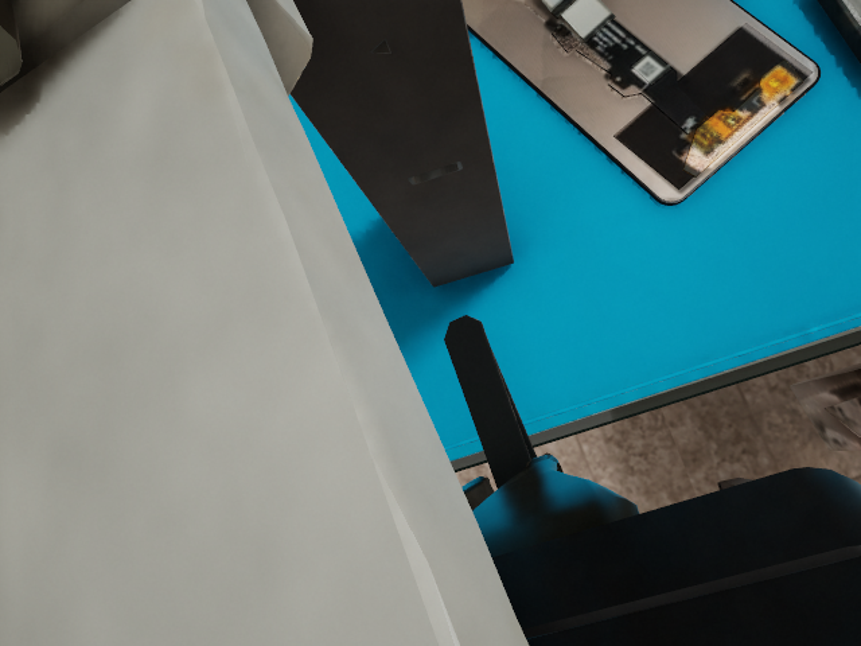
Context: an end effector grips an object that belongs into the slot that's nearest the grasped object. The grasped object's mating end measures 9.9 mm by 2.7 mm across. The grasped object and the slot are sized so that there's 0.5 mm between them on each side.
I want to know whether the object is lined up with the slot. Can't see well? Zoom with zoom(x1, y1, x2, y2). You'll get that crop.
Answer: zoom(140, 70, 650, 580)
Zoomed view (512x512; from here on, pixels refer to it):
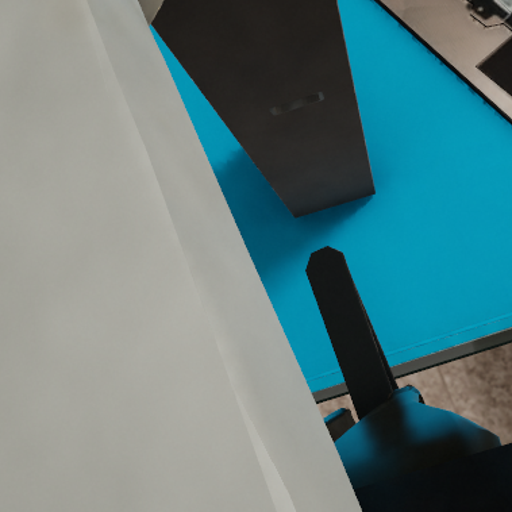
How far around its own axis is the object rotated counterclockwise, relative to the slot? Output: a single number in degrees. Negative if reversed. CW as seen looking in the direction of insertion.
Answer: 16
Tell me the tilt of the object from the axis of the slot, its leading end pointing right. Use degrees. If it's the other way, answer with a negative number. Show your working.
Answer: Leading end at [320, 248]
30 mm back along its center line: [371, 380]
If it were straight, that would be at [357, 385]
The difference has a component of 14.5 px right
At about 4.83 px/mm, that's 14.5 / 4.83 = 3.0 mm
Its back end leans asin(3.0 / 30) = 6° that way, so its leading end points left
=> -6
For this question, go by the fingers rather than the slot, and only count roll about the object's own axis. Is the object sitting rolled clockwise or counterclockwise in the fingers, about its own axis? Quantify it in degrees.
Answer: 6° counterclockwise
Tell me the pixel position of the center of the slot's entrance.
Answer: [296, 104]
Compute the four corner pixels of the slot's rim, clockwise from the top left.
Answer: [272, 107], [317, 93], [320, 100], [276, 114]
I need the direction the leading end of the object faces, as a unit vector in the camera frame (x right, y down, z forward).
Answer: [-0.35, -0.93, 0.15]
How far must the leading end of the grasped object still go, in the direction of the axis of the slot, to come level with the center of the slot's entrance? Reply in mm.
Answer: 34.6 mm
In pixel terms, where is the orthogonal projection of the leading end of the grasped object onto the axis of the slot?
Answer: [335, 243]
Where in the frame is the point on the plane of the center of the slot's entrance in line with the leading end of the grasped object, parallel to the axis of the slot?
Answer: [282, 108]
